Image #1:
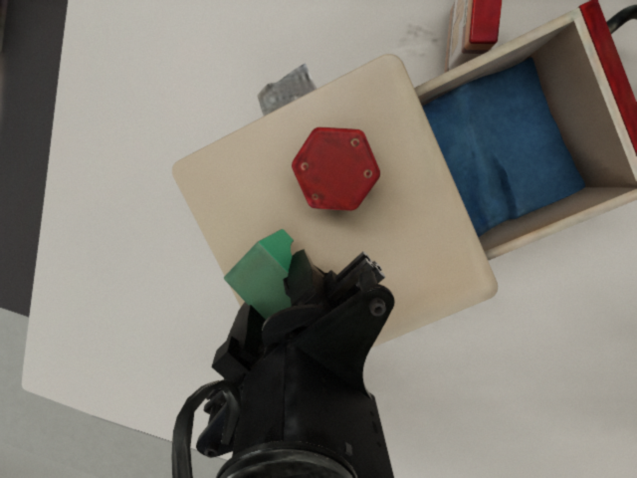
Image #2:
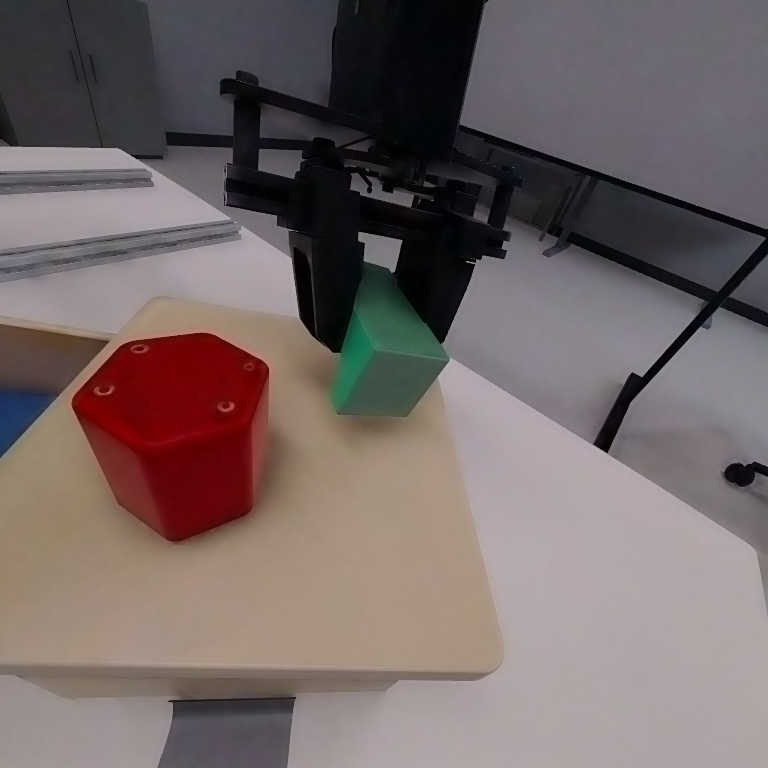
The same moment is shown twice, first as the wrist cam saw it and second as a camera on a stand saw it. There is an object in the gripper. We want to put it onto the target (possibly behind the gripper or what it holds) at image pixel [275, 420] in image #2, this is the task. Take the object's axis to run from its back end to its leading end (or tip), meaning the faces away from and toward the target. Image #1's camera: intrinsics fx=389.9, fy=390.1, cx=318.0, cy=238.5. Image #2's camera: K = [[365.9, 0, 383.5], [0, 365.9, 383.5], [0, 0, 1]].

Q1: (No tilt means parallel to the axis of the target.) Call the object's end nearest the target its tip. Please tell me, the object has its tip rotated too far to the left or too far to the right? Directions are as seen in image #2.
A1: Too far to the left.
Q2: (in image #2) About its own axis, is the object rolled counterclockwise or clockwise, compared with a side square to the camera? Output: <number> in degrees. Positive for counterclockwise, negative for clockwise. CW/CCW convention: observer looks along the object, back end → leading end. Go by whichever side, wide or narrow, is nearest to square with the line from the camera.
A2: 33
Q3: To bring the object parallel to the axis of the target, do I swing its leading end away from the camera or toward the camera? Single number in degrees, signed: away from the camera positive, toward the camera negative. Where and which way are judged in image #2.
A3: 1
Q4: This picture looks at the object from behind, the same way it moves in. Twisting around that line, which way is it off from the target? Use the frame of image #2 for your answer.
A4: Counterclockwise.
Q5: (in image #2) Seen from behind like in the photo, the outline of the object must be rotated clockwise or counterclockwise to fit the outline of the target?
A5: clockwise
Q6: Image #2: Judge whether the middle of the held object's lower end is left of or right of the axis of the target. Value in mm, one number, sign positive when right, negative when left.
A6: 26
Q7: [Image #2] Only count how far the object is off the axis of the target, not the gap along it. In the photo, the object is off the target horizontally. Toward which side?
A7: The right side
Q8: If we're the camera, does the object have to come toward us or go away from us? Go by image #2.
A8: toward us
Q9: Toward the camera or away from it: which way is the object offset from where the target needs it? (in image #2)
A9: Away
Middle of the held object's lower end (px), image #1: [302, 283]
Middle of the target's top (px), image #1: [331, 229]
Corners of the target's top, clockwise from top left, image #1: [167, 165], [396, 46], [505, 297], [276, 387]
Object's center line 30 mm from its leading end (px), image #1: [282, 304]
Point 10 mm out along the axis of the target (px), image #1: [330, 231]
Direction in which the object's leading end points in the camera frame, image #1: [0.29, -0.24, 0.93]
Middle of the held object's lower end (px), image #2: [350, 361]
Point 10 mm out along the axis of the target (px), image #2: [276, 402]
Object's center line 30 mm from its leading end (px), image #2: [381, 298]
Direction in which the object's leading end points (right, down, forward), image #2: [-0.42, 0.71, 0.57]
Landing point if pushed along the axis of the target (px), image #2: [343, 395]
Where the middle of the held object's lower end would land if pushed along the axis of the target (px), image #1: [307, 275]
